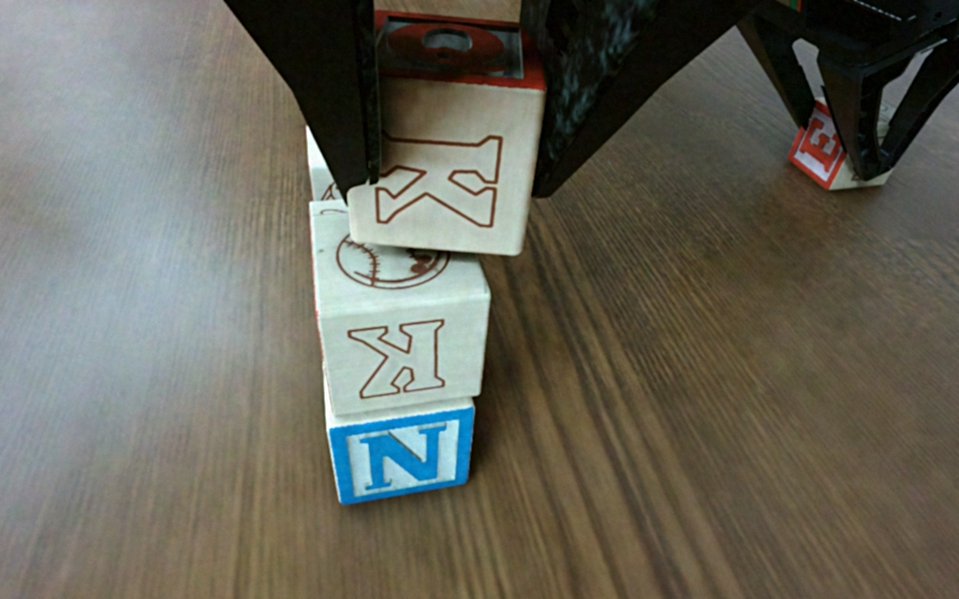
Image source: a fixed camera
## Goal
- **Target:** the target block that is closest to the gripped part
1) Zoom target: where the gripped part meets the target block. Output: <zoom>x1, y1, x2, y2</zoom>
<zoom>110, 0, 610, 500</zoom>
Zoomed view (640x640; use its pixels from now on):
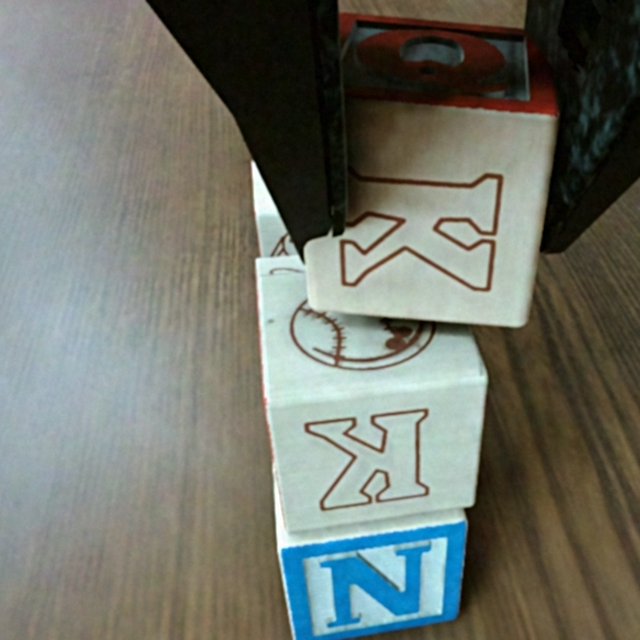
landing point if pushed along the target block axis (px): [425, 293]
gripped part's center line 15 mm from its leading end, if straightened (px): [429, 168]
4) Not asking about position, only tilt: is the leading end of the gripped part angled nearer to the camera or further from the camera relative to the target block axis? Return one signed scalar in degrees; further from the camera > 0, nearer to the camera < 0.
-1
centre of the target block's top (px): [365, 319]
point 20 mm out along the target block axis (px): [360, 196]
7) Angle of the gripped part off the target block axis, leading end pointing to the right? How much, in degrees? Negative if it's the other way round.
-1
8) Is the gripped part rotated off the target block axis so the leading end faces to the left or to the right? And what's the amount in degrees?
1° left
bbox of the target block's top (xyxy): [254, 256, 490, 400]
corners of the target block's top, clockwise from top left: [254, 271], [445, 256], [490, 374], [261, 400]
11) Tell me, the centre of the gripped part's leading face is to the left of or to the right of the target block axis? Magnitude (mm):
9 mm right
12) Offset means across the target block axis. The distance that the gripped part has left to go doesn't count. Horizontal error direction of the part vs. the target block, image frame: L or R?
R
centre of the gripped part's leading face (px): [426, 261]
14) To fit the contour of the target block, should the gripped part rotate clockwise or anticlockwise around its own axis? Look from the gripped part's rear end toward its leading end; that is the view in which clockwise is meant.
anticlockwise
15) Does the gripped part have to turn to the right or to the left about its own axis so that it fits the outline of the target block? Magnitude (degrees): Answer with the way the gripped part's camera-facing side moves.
15° right
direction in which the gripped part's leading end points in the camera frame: [-0.08, 0.75, 0.66]
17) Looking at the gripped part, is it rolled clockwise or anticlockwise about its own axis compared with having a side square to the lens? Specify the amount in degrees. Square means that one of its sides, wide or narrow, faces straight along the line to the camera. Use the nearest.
3° clockwise
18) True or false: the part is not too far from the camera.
False
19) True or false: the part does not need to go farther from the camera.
True
